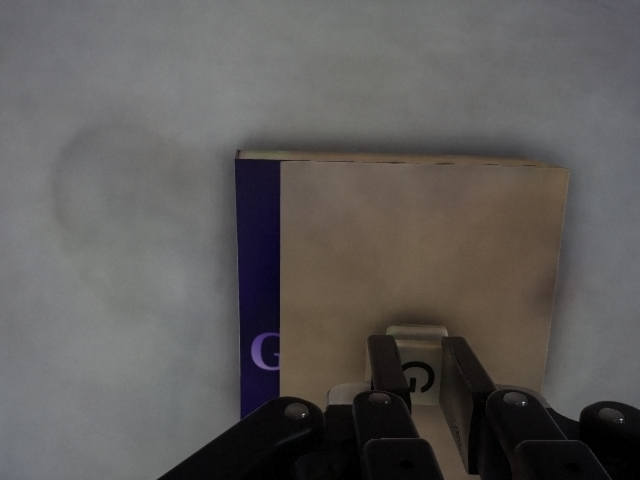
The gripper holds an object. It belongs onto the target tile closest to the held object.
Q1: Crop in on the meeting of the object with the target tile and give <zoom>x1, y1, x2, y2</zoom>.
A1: <zoom>350, 260, 500, 410</zoom>
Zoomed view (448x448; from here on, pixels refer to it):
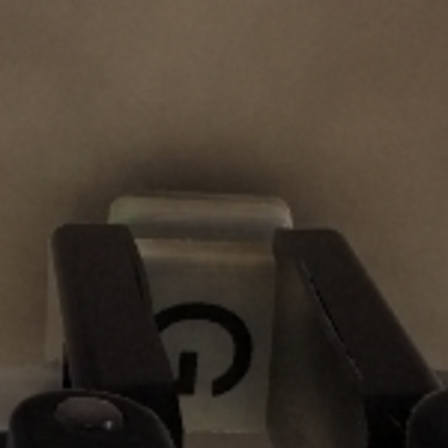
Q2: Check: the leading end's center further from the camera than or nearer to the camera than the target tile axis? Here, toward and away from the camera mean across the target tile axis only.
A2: nearer
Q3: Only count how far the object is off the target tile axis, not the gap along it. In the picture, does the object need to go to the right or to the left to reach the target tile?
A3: It needs to go to the right.
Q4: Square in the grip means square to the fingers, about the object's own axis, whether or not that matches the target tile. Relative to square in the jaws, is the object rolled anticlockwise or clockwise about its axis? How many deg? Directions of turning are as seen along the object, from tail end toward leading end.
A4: clockwise, 1°
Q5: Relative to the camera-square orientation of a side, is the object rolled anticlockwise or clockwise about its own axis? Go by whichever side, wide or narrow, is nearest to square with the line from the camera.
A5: clockwise
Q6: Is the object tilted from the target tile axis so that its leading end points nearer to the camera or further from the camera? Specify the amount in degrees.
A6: nearer, 2°
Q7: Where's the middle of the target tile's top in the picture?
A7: (197, 300)
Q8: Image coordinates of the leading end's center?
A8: (181, 324)
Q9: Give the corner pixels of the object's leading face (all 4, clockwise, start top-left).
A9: (93, 235), (283, 241), (267, 411), (82, 405)
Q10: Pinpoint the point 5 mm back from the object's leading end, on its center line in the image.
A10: (189, 348)
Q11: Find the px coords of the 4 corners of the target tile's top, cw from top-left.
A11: (112, 212), (296, 221), (281, 387), (101, 377)
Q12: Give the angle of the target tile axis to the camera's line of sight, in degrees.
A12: 27°
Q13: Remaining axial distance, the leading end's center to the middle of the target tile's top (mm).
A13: 8 mm
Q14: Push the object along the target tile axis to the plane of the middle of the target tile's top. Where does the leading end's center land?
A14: (175, 290)
